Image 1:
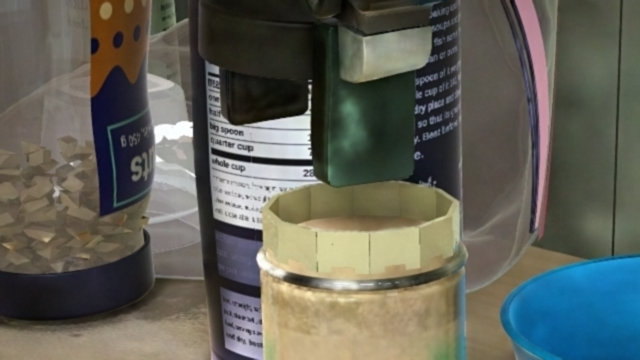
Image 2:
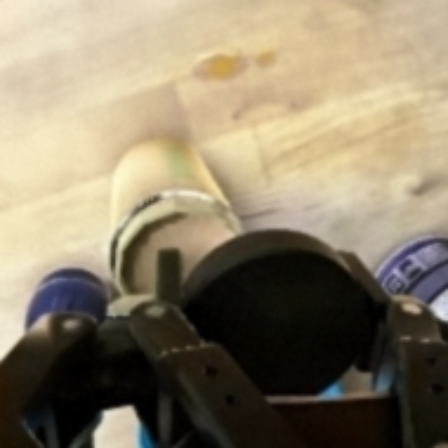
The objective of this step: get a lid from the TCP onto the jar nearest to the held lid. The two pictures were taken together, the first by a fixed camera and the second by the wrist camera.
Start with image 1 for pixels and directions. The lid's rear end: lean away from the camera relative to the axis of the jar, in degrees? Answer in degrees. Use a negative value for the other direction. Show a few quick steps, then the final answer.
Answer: Leading end at [308, 53]
10 mm back along its center line: [308, 11]
If it were straight, that would be at [306, 10]
The difference has a component of 0.5 px toward the camera
At about 0.77 px/mm, that's 0.5 / 0.77 = 0.6 mm
Its rear end leans asin(0.6 / 10) = 3° that way, so its leading end points away from the camera
So: -3

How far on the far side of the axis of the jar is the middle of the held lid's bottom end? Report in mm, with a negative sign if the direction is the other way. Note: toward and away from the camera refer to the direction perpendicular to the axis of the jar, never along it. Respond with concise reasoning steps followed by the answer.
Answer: Image 1: leading end at [308, 53], jar at [360, 205]
Image 2: leading end at [268, 312], jar at [183, 272]
Let g be the gap along the axis, d the offset away from image 1's camera, and s the offset to the right in image 1
s ≈ -11.2 mm
In image 1 it looks 34.9 mm out along the axis: 0.96 g + 0.28 d = 34.9
In image 2 it looks 20.1 mm across the axis (right is positive): 0.77 d - 0.64 s = 20.1
Solving: g = 31.5 mm, d = 16.8 mm
So: 16.8

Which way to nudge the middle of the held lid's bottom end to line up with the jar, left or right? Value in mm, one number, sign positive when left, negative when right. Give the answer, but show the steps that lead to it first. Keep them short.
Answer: Leading end at [308, 53], jar at [360, 205]
Gap along the axis ≈ 31.5 mm
Pushed straight on, it lands at [311, 186]
Its miss has a component of 49.1 px left
Scale that way ≈ 4.37 px/mm
Offset = 49.1 / 4.37 = 11.2 mm
So: -11.2
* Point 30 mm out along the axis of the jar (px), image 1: [358, 74]
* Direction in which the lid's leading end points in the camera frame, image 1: [-0.02, 0.95, 0.32]
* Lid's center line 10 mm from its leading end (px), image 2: [274, 332]
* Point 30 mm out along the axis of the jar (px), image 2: [194, 320]
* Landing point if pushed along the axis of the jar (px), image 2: [244, 263]
